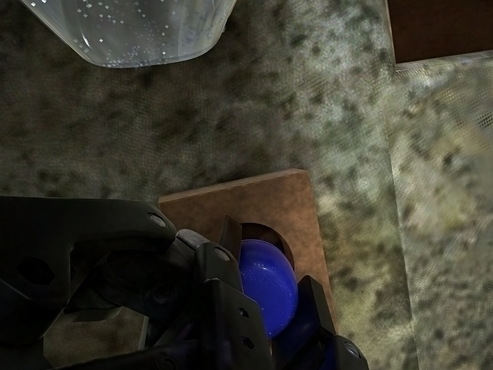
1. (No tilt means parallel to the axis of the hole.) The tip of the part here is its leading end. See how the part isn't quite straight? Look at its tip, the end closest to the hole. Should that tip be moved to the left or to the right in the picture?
Left

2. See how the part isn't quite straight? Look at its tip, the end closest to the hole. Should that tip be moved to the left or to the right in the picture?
Left

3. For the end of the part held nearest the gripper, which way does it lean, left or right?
left

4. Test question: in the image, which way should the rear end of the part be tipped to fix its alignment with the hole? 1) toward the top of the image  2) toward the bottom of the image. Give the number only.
1
